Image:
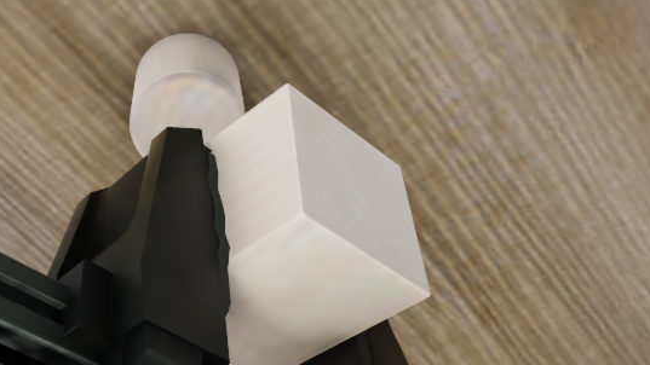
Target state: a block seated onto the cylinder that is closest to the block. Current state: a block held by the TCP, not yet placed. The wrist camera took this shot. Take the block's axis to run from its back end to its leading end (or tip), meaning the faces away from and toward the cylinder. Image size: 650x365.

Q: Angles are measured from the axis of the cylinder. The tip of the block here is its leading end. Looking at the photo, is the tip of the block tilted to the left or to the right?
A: To the right.

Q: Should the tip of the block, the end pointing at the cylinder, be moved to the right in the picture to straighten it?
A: No

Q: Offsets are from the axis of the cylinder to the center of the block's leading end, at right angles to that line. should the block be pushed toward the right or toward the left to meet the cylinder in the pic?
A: toward the left

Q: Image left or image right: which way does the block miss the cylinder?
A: Image right

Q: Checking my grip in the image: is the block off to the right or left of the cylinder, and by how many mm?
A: Right, 7 mm

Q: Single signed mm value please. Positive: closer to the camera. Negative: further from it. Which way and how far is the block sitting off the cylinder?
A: 5

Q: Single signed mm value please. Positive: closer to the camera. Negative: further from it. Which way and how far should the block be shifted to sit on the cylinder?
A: -5

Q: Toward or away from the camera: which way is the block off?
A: Toward the camera

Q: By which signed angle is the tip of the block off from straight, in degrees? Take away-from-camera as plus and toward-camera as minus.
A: -20°

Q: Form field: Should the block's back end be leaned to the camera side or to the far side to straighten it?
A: The back end should be leaned 20° to the camera side.
